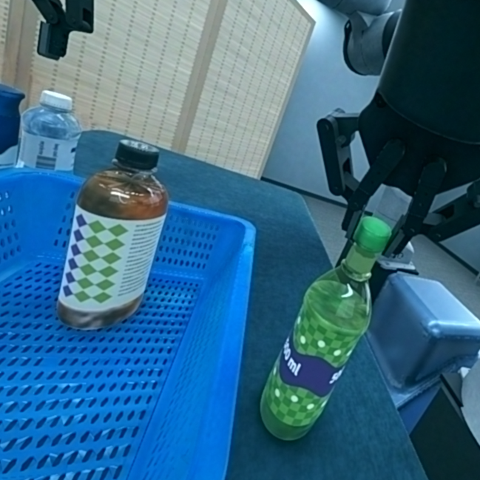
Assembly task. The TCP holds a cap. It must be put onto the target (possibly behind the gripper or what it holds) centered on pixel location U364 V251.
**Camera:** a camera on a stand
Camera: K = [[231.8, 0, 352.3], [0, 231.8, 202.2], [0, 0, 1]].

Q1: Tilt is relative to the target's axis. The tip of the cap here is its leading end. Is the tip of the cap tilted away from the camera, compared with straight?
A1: Yes
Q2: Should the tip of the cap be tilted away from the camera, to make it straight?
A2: No
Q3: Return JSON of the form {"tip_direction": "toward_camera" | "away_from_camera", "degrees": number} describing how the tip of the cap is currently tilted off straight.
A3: {"tip_direction": "away_from_camera", "degrees": 15.4}
